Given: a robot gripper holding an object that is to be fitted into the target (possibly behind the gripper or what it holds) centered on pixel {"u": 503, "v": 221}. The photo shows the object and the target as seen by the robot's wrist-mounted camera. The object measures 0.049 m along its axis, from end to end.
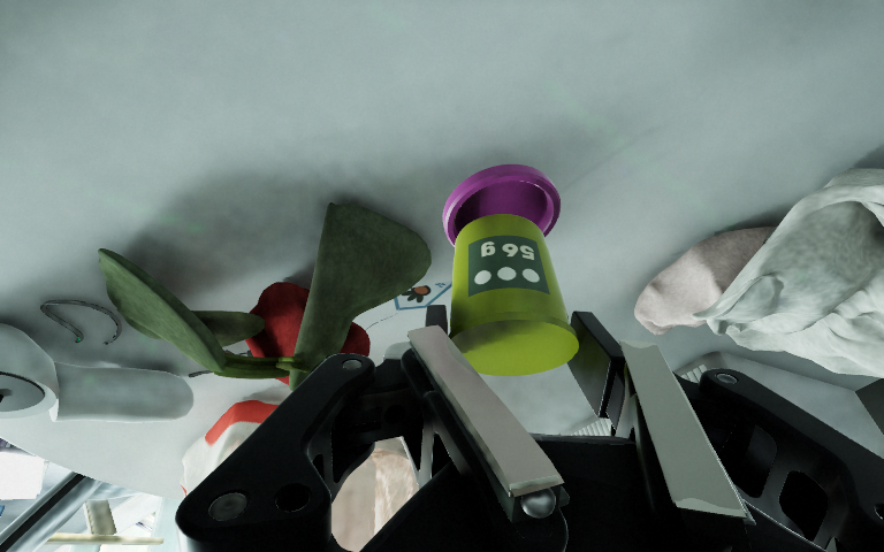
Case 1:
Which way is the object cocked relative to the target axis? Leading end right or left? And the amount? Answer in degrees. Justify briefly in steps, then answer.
Leading end at [499, 242]
30 mm back along its center line: [503, 304]
If it were straight, that would be at [516, 300]
The difference has a component of 14.0 px left
At about 2.66 px/mm, that's 14.0 / 2.66 = 5.3 mm
Its tail end leans asin(5.3 / 30) = 10° that way, so its leading end points right
Answer: 10° right

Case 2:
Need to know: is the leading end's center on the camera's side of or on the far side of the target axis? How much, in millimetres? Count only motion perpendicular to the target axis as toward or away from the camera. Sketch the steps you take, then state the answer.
Leading end at [499, 242], target at [503, 221]
Gap along the axis ≈ 8.5 mm
Pushed straight in, it lands at [494, 228]
Its miss has a component of 4.1 px away from the camera
Scale that way ≈ 1.6 px/mm
Offset = 4.1 / 1.6 = 2.6 mm
Answer: 2.6 mm to the far side

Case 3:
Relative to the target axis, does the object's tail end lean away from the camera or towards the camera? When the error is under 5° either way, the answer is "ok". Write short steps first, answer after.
Leading end at [499, 242]
30 mm back along its center line: [503, 304]
If it were straight, that would be at [516, 300]
The difference has a component of 1.2 px away from the camera
At about 1.46 px/mm, that's 1.2 / 1.46 = 0.8 mm
Its tail end leans asin(0.8 / 30) = 2° that way, so its leading end points towards the camera
Answer: ok

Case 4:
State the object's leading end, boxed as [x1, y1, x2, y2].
[455, 212, 544, 268]

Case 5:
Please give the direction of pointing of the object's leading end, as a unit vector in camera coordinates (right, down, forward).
[0.02, -0.83, 0.56]

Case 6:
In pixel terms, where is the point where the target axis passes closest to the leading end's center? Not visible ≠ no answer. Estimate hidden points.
[508, 235]
